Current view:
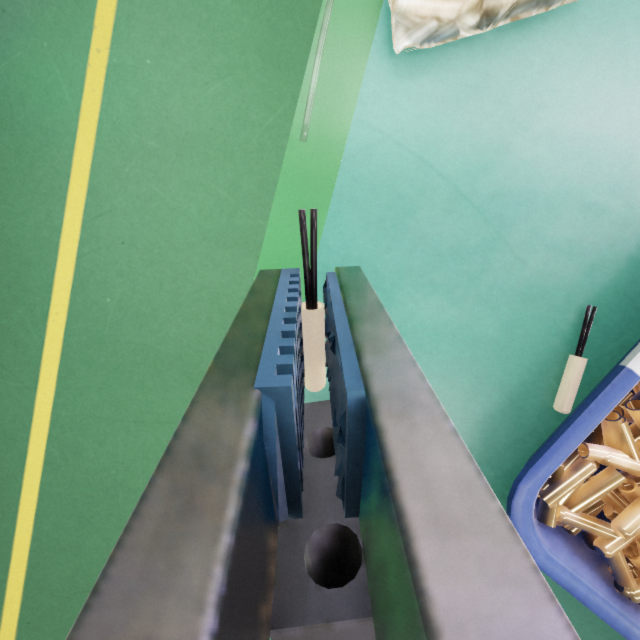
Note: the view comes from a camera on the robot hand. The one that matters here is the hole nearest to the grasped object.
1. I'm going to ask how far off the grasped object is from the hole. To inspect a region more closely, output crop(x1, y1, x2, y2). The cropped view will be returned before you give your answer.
crop(180, 260, 440, 520)
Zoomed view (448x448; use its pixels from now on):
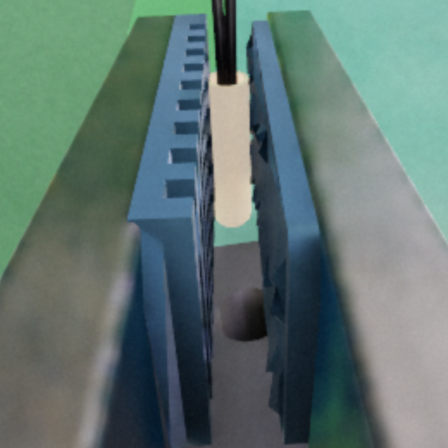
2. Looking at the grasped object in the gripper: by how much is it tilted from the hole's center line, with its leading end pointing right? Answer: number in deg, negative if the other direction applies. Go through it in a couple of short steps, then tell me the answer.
Leading end at [232, 219]
30 mm back along its center line: [224, 27]
If it were straight, that would be at [199, 25]
The difference has a component of 24.5 px right
At about 7.85 px/mm, that's 24.5 / 7.85 = 3.1 mm
Its rear end leans asin(3.1 / 30) = 6° that way, so its leading end points left
So: -6
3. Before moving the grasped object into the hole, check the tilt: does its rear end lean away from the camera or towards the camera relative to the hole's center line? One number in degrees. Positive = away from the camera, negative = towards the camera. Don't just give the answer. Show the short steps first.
Leading end at [232, 219]
30 mm back along its center line: [224, 27]
If it were straight, that would be at [199, 25]
The difference has a component of 4.4 px towards the camera
At about 1.8 px/mm, that's 4.4 / 1.8 = 2.4 mm
Its rear end leans asin(2.4 / 30) = 5° that way, so its leading end points away from the camera
So: -5
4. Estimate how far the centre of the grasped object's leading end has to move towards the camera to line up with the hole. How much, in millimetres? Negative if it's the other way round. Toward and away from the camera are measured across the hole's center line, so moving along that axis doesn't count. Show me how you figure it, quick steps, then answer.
Leading end at [232, 219], hole at [249, 313]
Gap along the axis ≈ 19.2 mm
Pushed straight in, it lands at [249, 317]
Its miss has a component of 4.3 px towards the camera
Scale that way ≈ 4.49 px/mm
Offset = 4.3 / 4.49 = 1.0 mm
So: -1.0
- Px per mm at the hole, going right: 6.1
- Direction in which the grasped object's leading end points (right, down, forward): [0.03, 0.90, 0.44]
